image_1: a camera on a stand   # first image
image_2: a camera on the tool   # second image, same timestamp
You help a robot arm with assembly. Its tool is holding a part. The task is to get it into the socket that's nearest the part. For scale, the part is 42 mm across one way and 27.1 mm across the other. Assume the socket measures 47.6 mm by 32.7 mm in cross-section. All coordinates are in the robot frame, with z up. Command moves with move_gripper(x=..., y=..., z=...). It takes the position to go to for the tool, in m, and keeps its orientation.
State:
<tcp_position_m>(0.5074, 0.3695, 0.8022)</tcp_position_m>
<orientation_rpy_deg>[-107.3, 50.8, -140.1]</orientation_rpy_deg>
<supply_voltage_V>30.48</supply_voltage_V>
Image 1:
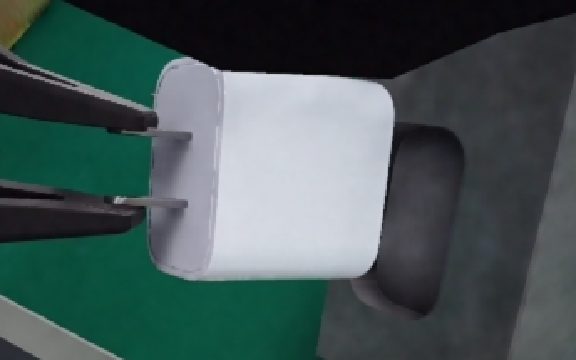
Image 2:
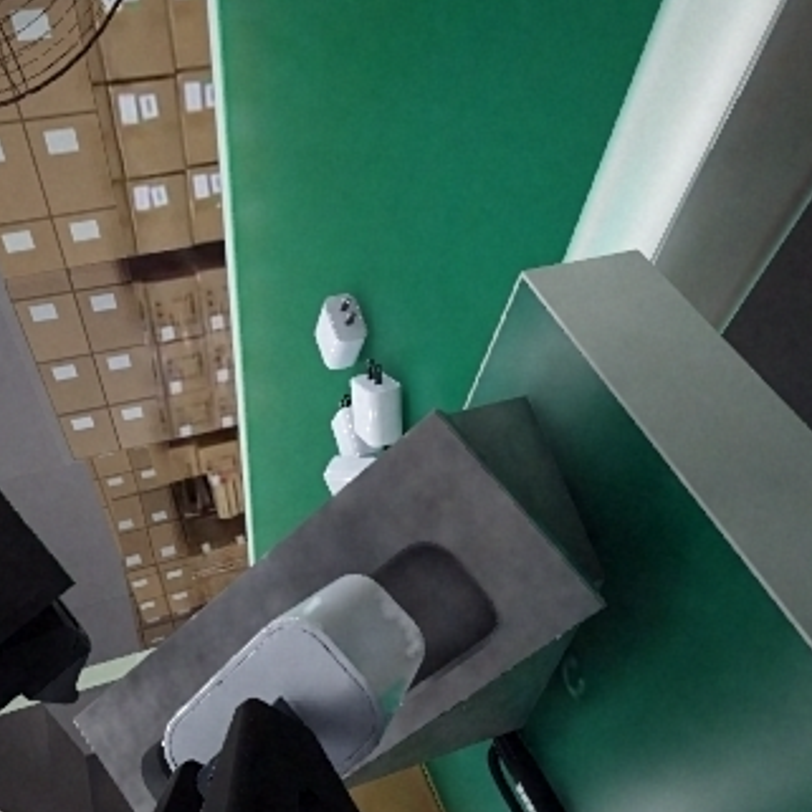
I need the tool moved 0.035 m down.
move_gripper(x=0.5074, y=0.3695, z=0.7672)
